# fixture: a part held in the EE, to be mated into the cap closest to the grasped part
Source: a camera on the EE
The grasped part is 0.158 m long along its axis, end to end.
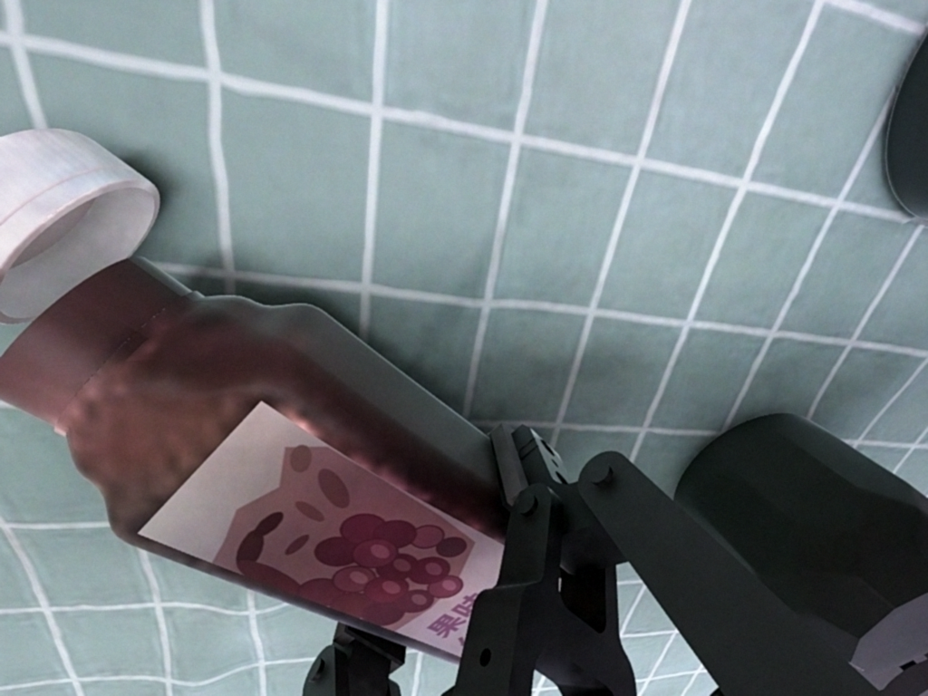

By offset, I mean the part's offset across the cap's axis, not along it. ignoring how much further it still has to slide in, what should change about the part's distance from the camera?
make it farther
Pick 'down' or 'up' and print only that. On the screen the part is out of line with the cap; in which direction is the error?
down
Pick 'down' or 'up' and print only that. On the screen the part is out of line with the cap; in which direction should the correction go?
up
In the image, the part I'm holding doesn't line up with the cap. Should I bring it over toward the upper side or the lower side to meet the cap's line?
upper
